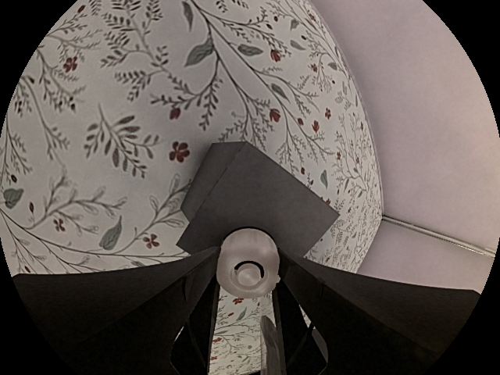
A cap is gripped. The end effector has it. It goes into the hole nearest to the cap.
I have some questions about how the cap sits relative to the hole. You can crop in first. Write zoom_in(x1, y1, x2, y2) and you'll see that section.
zoom_in(190, 200, 300, 310)
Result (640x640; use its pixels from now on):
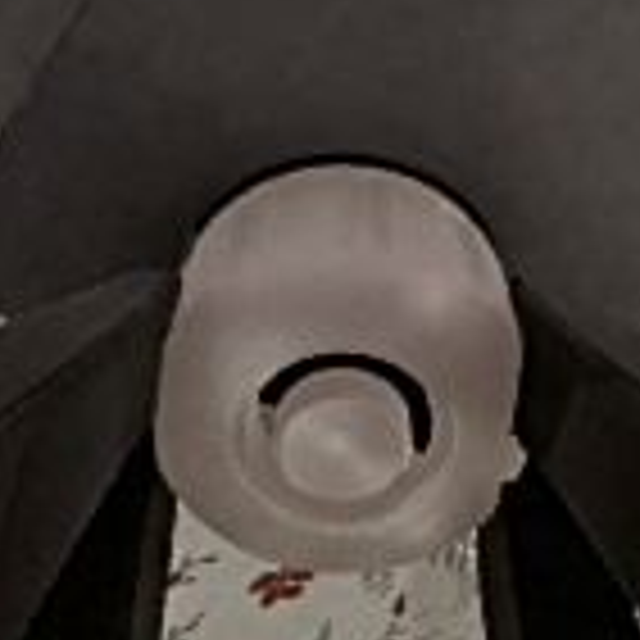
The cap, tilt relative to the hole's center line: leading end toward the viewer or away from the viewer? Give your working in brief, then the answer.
If it were straight, the cap would be seen about 36° from end-on
It's seen about 26° from end-on
Its back end leans 36 - 26 = 10° toward the viewer, so its leading end points away from the viewer
Answer: away
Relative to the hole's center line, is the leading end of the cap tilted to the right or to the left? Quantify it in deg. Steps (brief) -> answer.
Leading end at (342,319)
20 mm back along its center line: (342,443)
If it were straight, that would be at (344,483)
The difference has a component of 1.5 px to the left
At about 14.72 px/mm, that's 1.5 / 14.72 = 0.1 mm
Its back end leans asin(0.1 / 20) = 0° that way
Answer: 0 deg
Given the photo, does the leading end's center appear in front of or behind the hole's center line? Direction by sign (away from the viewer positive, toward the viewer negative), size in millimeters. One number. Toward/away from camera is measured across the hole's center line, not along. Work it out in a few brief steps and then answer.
Leading end at (342,319), hole at (340,297)
Gap along the axis ≈ 3.2 mm
Pushed straight in, it lands at (341,298)
Its miss has a component of 1.0 px away from the viewer
Scale that way ≈ 9.14 px/mm
Offset = 1.0 / 9.14 = 0.1 mm
Answer: +0.1
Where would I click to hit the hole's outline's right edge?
(503,292)
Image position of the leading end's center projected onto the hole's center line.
(341,318)
